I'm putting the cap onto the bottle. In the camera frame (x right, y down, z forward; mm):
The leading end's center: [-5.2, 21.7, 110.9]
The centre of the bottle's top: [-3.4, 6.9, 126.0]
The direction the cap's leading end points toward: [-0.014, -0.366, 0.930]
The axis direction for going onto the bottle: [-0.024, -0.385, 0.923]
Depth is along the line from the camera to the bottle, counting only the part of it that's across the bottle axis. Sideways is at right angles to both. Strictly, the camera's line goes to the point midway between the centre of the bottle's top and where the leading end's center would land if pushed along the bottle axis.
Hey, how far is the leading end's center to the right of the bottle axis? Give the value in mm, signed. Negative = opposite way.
-2.1
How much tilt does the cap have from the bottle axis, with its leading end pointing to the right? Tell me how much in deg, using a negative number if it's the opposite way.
1
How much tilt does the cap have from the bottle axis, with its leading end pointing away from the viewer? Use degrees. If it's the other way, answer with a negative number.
1
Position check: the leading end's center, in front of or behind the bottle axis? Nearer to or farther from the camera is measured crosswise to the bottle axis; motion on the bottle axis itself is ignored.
behind
